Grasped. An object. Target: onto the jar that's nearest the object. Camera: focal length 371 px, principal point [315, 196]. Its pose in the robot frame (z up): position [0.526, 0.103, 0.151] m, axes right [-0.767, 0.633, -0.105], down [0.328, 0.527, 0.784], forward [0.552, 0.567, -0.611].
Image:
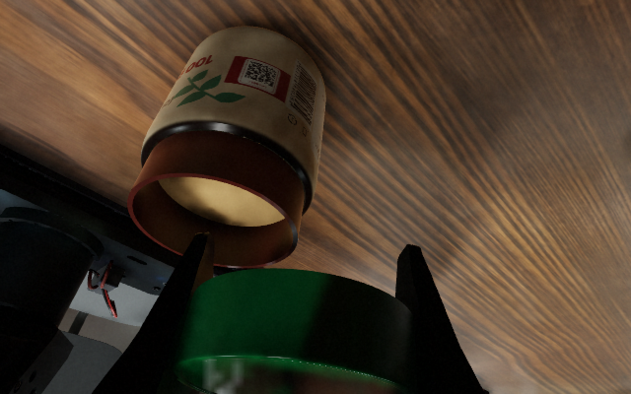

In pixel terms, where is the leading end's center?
[302, 319]
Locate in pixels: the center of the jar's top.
[214, 229]
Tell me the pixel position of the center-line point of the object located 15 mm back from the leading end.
[296, 371]
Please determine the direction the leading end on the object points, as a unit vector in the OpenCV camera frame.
[0.10, -0.78, 0.62]
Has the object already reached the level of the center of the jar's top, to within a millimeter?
No
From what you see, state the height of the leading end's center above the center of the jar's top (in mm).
27.2
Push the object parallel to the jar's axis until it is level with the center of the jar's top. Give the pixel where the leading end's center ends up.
[312, 244]
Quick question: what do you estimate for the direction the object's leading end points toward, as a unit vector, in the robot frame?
[0.01, 0.00, -1.00]
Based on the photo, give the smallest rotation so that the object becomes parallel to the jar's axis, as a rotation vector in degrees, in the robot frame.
[0, 1, 0]
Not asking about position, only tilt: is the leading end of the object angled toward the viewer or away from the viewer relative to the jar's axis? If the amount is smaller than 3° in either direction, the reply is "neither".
neither
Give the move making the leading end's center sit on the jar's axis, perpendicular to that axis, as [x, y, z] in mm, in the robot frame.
[24.0, -25.1, 0.0]
